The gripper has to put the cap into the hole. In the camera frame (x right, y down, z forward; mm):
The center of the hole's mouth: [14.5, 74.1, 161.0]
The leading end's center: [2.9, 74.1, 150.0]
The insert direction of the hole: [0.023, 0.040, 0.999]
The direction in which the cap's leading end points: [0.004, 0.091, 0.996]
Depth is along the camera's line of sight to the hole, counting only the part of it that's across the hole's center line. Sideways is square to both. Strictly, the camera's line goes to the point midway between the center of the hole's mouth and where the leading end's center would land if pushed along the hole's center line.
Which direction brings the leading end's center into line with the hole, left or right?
right

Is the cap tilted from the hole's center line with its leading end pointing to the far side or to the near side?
far side

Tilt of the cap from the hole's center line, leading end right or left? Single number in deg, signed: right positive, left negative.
-1
